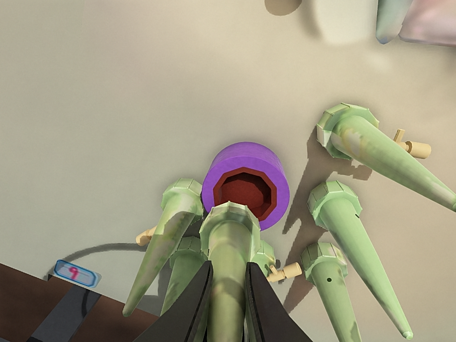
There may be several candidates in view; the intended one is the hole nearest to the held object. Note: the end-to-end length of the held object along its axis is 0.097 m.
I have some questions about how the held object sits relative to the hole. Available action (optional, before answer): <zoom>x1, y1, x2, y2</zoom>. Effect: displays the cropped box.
<zoom>80, 102, 320, 342</zoom>
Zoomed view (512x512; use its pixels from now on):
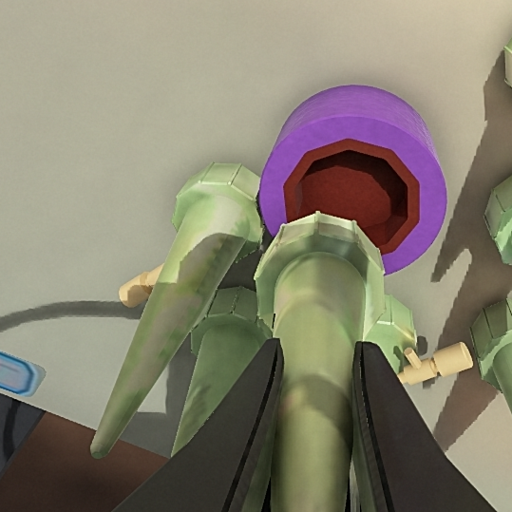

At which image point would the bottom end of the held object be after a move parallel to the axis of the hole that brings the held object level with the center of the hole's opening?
(326, 235)

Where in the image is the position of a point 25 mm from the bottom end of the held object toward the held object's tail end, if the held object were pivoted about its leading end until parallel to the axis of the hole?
(311, 337)

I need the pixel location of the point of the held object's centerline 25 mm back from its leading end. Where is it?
(319, 314)

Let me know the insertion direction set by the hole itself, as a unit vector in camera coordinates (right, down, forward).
[0.10, -0.38, 0.92]

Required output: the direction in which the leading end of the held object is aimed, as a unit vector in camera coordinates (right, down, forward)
[0.03, -0.16, 0.99]

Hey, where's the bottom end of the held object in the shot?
(321, 269)

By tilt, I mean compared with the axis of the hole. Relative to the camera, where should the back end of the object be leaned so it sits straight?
Away from the camera

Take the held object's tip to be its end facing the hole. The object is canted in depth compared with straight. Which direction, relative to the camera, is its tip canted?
Away from the camera

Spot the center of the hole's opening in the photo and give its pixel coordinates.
(351, 203)

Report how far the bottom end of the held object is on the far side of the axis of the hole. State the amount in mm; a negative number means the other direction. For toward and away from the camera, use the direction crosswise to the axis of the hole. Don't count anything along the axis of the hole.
11.6

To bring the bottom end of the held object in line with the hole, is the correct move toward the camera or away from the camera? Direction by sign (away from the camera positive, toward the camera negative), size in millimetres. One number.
-11.6

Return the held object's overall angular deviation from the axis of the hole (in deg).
14
